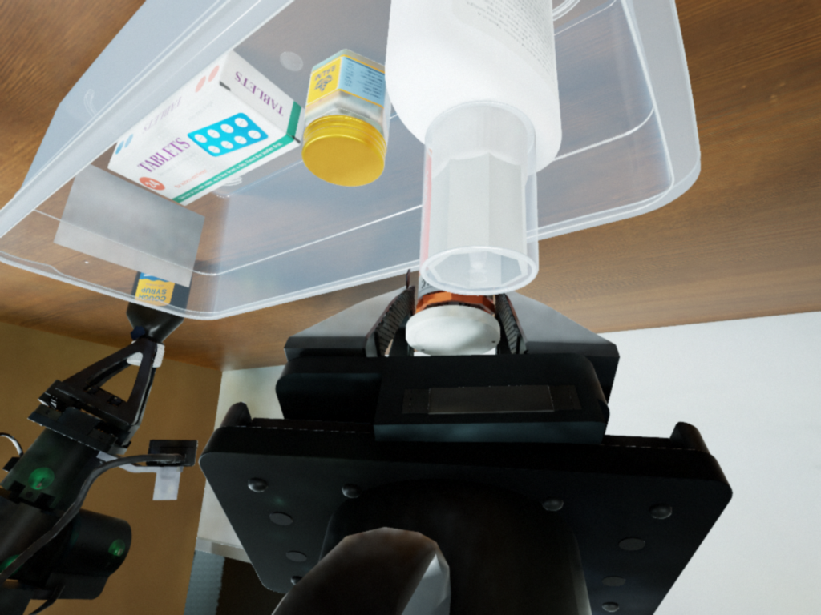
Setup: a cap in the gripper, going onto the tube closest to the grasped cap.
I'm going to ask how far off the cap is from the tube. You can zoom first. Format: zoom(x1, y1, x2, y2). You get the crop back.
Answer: zoom(370, 240, 520, 390)
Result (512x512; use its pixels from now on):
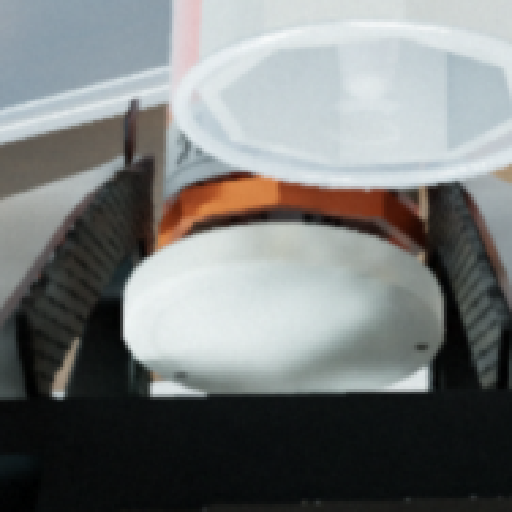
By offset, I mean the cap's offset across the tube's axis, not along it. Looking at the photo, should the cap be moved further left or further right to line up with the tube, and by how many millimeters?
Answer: Further right, 0.6 mm
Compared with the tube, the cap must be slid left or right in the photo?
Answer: Right
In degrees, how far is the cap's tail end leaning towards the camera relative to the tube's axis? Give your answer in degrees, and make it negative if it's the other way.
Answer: 10.4
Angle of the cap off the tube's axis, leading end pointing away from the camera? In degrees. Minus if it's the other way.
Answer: 10.4
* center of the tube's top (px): x=289, y=250
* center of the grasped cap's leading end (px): x=282, y=299
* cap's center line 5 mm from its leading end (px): x=281, y=341
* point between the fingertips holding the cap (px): x=288, y=190
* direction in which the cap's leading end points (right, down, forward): [0.05, -0.87, 0.49]
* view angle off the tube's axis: 71.3°
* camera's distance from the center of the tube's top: 16.7 cm
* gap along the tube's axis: 4.8 mm
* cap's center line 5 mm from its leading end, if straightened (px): x=280, y=344
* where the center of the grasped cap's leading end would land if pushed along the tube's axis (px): x=283, y=257
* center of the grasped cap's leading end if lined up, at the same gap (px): x=288, y=293
